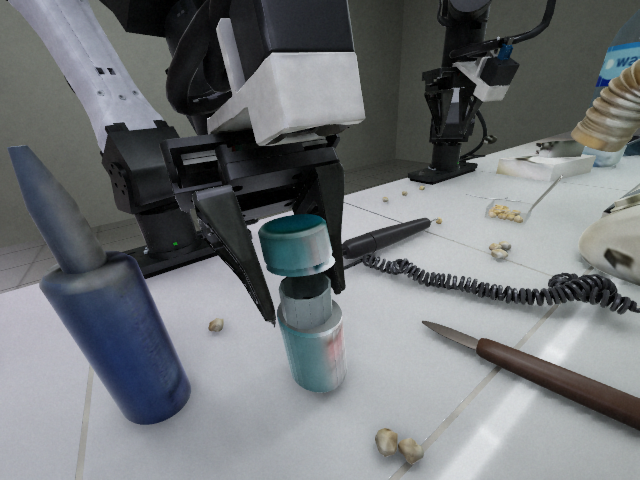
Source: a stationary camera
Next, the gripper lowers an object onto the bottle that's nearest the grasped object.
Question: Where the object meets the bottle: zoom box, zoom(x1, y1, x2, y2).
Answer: zoom(230, 200, 360, 330)
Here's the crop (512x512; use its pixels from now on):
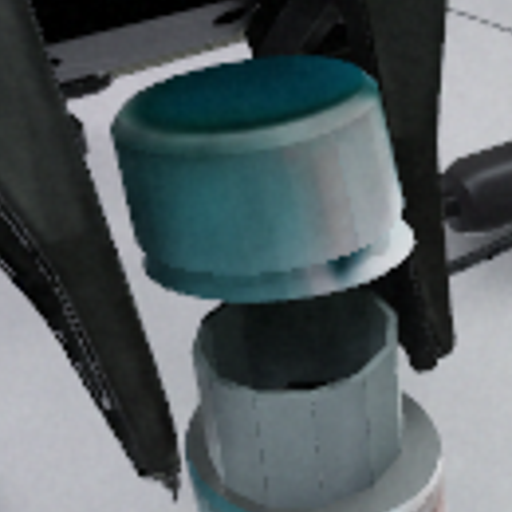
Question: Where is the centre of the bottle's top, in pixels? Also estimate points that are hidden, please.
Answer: (294, 332)
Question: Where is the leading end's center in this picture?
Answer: (275, 245)
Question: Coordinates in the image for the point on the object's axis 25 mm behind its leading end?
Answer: (248, 81)
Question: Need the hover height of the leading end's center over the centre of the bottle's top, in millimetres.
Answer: 13 mm
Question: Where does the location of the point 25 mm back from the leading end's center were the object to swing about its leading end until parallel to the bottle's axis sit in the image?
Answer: (257, 89)
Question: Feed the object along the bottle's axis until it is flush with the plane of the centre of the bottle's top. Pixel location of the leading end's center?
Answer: (284, 316)
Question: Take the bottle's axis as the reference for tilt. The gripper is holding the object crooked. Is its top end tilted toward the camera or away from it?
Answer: away
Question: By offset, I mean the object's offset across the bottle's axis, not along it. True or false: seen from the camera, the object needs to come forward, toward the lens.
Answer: True
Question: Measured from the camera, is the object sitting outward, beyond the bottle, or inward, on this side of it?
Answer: Outward
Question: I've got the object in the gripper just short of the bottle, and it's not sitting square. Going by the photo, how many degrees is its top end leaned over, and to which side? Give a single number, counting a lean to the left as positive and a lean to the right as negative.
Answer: 2°
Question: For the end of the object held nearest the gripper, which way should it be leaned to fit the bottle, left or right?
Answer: right
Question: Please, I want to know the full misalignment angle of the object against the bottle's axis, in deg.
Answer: 10°
